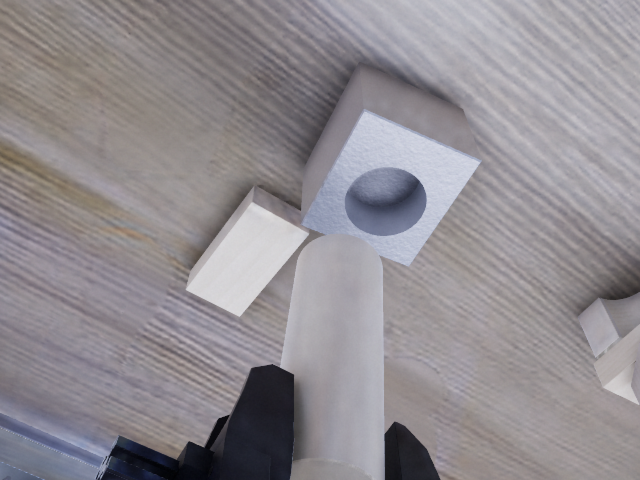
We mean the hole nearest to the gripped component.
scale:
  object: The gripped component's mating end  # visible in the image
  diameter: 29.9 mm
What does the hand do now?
Tilt the gripped component's rear end 4 degrees to the right, pivoting on its leading end. Shift the gripped component 18 mm to the right and 6 mm toward the viewer. Then slide it straight in.
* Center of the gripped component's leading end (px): [339, 269]
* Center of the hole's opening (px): [385, 202]
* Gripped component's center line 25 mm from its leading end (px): [335, 316]
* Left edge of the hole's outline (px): [344, 205]
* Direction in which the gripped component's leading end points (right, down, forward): [0.07, -0.57, 0.82]
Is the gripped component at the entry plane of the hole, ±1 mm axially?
No
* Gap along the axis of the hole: 30 mm
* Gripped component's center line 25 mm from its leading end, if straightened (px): [340, 318]
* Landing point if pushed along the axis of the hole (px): [338, 220]
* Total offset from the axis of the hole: 19 mm
